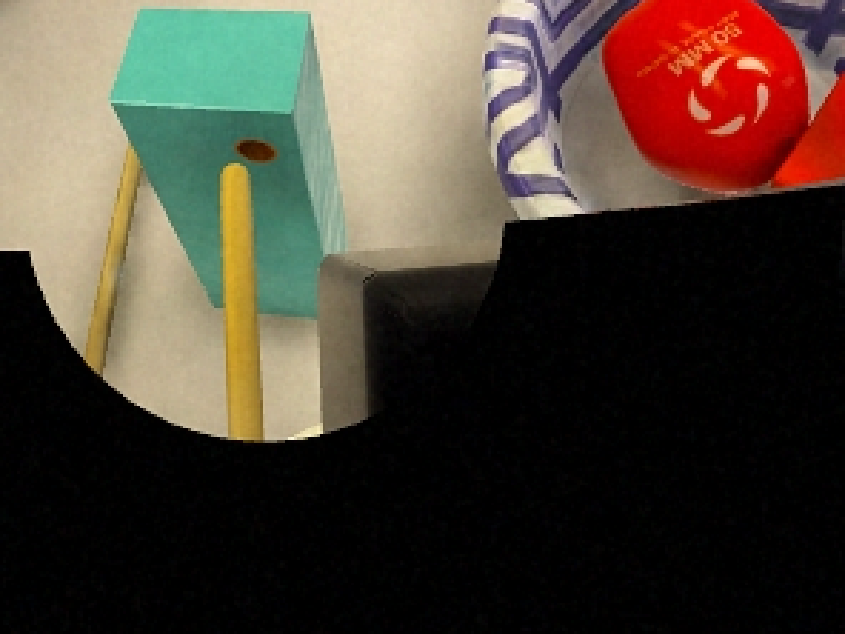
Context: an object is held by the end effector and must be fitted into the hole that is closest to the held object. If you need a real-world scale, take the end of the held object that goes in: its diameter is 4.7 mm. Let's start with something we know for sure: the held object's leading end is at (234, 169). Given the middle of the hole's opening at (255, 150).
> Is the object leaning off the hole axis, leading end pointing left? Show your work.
Leading end at (234, 169)
30 mm back along its center line: (242, 350)
If it were straight, that would be at (194, 347)
The difference has a component of 47.1 px right
At about 7.11 px/mm, that's 47.1 / 7.11 = 6.6 mm
Its rear end leans asin(6.6 / 30) = 13° that way, so its leading end points left
Final answer: Yes
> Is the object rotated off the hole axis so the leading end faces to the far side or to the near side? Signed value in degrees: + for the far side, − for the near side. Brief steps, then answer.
If it were straight, the object would be seen about 61° from end-on
It's seen about 60° from end-on
Its rear end leans 61 - 60 = 1° to the near side, so its leading end points to the far side
Final answer: 1
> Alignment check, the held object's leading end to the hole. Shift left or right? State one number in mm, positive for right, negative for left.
2.7
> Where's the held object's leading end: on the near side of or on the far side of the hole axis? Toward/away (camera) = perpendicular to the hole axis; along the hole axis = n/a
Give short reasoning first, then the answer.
Leading end at (234, 169), hole at (255, 150)
Gap along the axis ≈ 6.5 mm
Pushed straight in, it lands at (242, 134)
Its miss has a component of 13.2 px to the near side
Scale that way ≈ 3.19 px/mm
Offset = 13.2 / 3.19 = 4.1 mm
Final answer: Near side
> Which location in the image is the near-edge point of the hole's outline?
(258, 141)
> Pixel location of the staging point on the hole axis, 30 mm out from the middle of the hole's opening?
(219, 319)
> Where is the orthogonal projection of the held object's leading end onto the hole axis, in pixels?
(248, 184)
